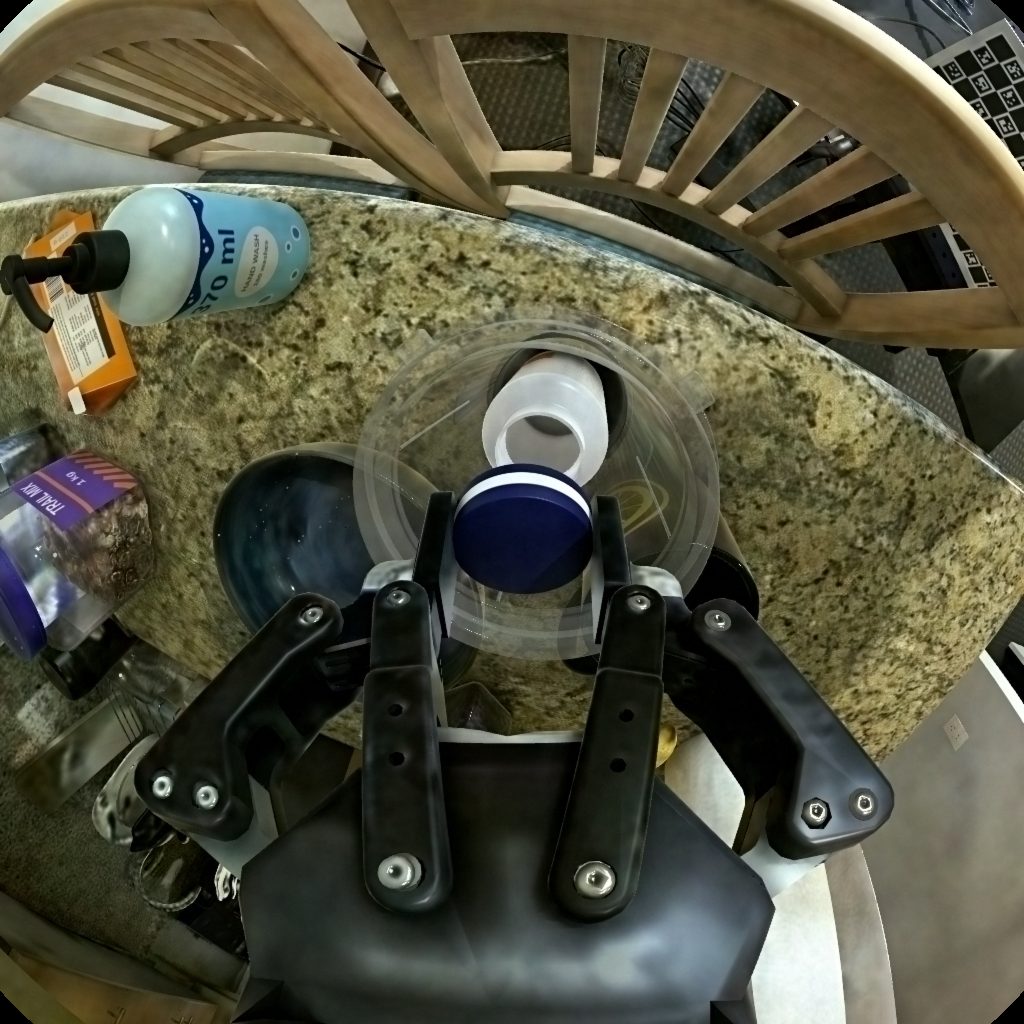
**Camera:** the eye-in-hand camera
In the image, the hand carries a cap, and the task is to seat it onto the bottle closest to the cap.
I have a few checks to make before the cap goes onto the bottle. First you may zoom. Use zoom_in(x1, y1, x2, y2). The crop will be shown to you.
zoom_in(450, 350, 690, 590)
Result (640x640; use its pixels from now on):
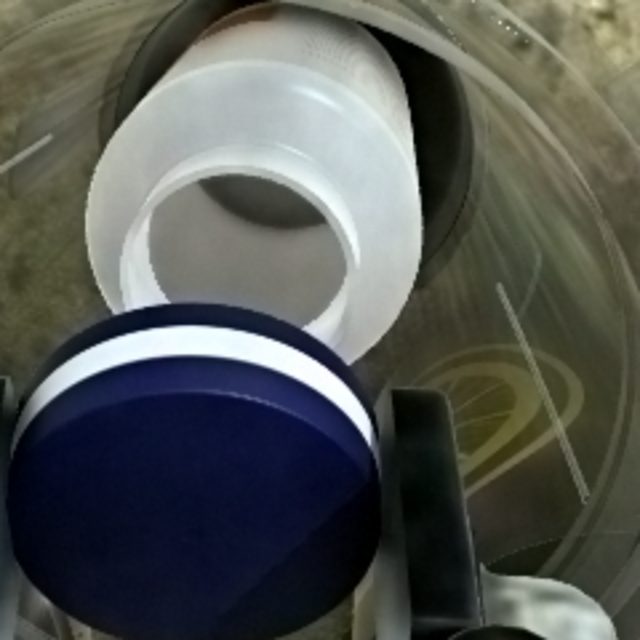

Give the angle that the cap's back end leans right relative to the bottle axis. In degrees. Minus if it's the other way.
10

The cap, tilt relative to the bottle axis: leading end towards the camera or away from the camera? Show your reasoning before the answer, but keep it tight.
If it were straight, the cap would be seen about 28° from end-on
It's seen about 43° from end-on
Its back end leans 43 - 28 = 15° away from the camera, so its leading end points towards the camera
So: Towards

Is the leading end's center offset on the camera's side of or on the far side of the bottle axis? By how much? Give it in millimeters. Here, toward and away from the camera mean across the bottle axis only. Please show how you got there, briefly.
Leading end at (196, 447), bottle at (237, 281)
Gap along the axis ≈ 34.4 mm
Pushed straight on, it lands at (230, 332)
Its miss has a component of 51.4 px away from the camera
Scale that way ≈ 7.0 px/mm
Offset = 51.4 / 7.0 = 7.3 mm
So: Far side, 7.3 mm
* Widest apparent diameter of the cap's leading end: 364 px
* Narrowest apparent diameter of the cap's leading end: 268 px
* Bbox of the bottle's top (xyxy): [120, 163, 358, 391]
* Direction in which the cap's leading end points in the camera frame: [0.05, -0.67, 0.74]
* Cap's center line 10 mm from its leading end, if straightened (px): (183, 490)
